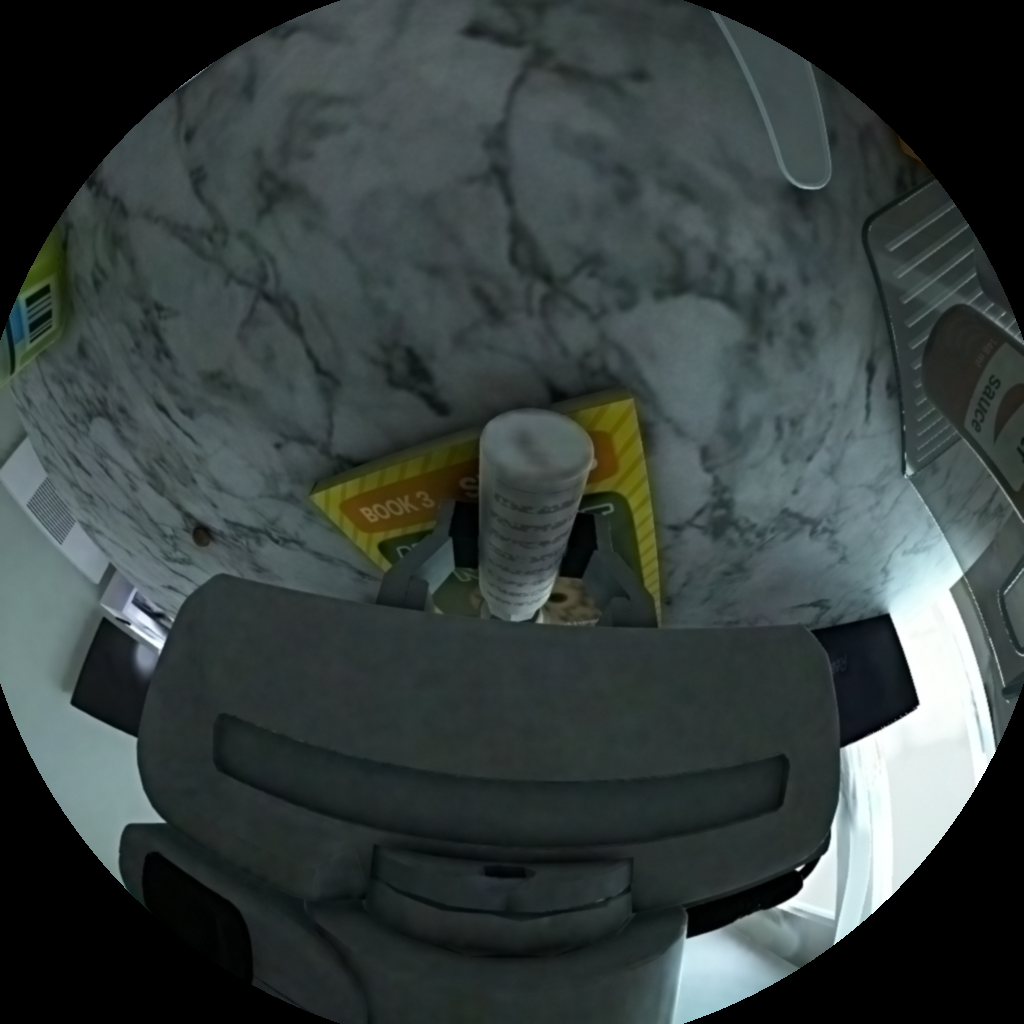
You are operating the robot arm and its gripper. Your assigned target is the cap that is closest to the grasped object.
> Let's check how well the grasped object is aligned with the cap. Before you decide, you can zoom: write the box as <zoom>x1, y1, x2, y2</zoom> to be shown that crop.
<zoom>370, 440, 620, 690</zoom>
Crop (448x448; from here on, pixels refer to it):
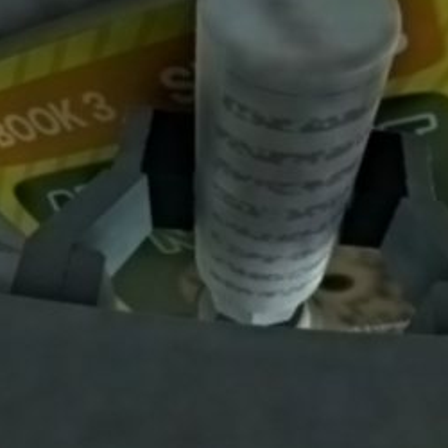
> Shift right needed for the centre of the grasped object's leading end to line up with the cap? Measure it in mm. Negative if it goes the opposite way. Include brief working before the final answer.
Leading end at [256, 283], cap at [246, 304]
Gap along the axis ≈ 10.2 mm
Pushed straight in, it lands at [264, 303]
Its miss has a component of 16.3 px right
Scale that way ≈ 4.0 px/mm
Offset = 16.3 / 4.0 = 4.1 mm
Answer: -4.1
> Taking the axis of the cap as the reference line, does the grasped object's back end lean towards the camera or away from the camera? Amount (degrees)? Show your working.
Leading end at [256, 283]
50 mm back along its center line: [277, 154]
If it were straight, that would be at [206, 140]
The difference has a component of 30.8 px towards the camera
At about 4.05 px/mm, that's 30.8 / 4.05 = 7.6 mm
Its back end leans asin(7.6 / 50) = 9° that way, so its leading end points away from the camera
Answer: Towards, 9 degrees
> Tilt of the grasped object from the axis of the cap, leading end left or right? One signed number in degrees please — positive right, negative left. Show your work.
Leading end at [256, 283]
50 mm back along its center line: [277, 154]
If it were straight, that would be at [206, 140]
The difference has a component of 60.9 px right
At about 5.62 px/mm, that's 60.9 / 5.62 = 10.8 mm
Its back end leans asin(10.8 / 50) = 12° that way, so its leading end points left
Answer: -12
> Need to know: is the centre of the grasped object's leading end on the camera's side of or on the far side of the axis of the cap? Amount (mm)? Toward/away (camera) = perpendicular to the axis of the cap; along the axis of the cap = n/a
Camera's side, 1.7 mm
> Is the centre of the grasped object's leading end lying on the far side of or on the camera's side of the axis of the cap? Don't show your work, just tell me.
Camera's side
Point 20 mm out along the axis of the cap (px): [229, 261]
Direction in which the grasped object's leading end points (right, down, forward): [-0.07, 0.64, 0.76]
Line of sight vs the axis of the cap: 31 degrees
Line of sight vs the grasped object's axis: 27 degrees
